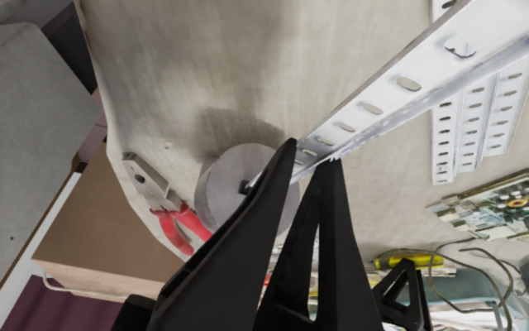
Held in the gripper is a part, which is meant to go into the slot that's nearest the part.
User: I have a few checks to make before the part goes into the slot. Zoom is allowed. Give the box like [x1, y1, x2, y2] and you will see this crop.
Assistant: [200, 140, 300, 240]
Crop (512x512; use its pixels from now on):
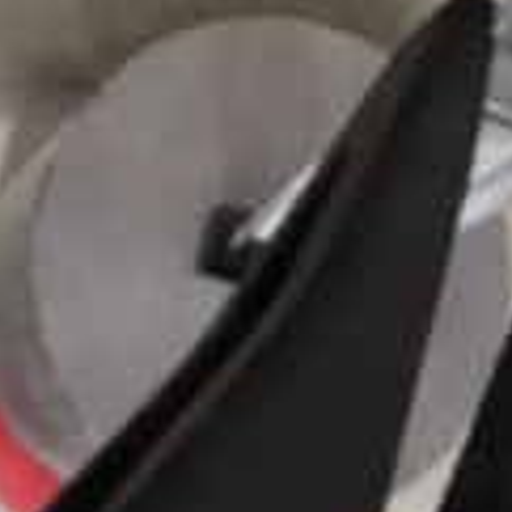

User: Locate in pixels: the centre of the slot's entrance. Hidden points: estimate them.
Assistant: [287, 263]

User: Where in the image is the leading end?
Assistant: [290, 261]

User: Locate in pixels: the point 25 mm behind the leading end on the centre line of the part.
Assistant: [350, 219]

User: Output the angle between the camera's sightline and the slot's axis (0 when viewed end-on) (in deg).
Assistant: 20

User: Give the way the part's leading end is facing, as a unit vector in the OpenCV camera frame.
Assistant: [-0.30, 0.27, 0.91]

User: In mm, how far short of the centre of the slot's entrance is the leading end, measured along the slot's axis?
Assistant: 0.9 mm

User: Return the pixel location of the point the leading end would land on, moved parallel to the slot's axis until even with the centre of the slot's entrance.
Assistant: [287, 261]

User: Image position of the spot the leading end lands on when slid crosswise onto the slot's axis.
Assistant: [289, 262]

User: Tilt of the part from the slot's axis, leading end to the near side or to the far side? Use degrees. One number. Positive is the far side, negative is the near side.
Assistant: 2

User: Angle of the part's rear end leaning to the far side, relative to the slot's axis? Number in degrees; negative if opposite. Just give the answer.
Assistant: -2

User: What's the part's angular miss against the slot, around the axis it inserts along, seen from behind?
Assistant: 4 degrees clockwise

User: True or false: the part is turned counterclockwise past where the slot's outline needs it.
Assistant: False

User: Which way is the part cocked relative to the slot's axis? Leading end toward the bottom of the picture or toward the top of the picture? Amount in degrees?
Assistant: 5° down

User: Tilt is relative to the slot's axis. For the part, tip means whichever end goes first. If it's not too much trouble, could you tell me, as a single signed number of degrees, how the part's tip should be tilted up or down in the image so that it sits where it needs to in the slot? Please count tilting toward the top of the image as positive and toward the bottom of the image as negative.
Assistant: +5°
